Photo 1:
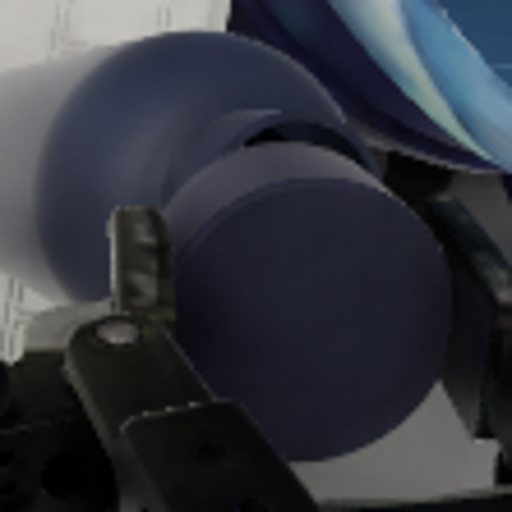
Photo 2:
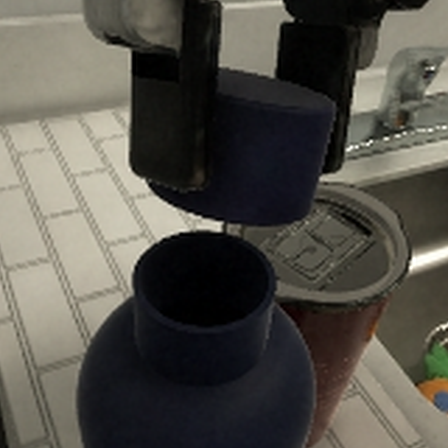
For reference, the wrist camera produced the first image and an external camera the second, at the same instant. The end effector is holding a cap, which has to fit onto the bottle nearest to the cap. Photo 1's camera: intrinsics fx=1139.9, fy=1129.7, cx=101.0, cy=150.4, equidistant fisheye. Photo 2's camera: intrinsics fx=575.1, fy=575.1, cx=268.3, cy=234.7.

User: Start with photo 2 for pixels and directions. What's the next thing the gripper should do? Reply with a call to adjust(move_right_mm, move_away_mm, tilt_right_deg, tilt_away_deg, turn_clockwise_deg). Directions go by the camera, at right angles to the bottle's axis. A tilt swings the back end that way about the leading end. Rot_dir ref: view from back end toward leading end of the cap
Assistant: adjust(-4.6, -13.6, -6, -17, 0)
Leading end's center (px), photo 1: (278, 270)
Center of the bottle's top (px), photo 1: (298, 212)
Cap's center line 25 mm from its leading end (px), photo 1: (308, 323)
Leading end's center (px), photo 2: (229, 192)
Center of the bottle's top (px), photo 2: (205, 277)
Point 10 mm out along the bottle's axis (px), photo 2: (207, 248)
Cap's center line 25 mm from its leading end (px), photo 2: (248, 94)
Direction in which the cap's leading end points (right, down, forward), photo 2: [-0.20, 0.90, 0.39]
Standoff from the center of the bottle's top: 17 mm
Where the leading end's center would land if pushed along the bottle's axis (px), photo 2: (225, 242)
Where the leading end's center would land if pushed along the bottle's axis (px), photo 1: (235, 259)
